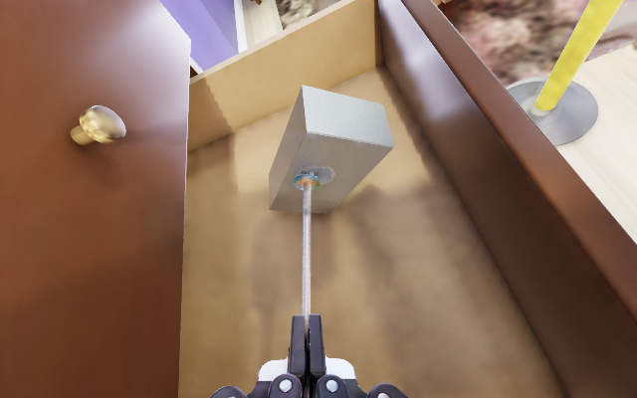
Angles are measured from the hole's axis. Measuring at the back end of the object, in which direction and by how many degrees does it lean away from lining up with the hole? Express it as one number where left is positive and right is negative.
+4.9°

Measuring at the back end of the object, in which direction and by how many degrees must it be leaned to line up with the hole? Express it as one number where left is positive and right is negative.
-4.9°

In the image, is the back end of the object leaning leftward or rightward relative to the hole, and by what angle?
Leftward, 4.9°

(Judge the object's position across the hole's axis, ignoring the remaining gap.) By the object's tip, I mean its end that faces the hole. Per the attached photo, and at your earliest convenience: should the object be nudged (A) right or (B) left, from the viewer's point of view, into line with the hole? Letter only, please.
A

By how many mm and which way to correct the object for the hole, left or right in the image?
6.1 mm right

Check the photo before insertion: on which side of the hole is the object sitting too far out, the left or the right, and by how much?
The left, 6.1 mm

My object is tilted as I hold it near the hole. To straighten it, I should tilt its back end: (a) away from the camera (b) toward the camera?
a

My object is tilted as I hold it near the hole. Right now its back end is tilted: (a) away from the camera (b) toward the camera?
b
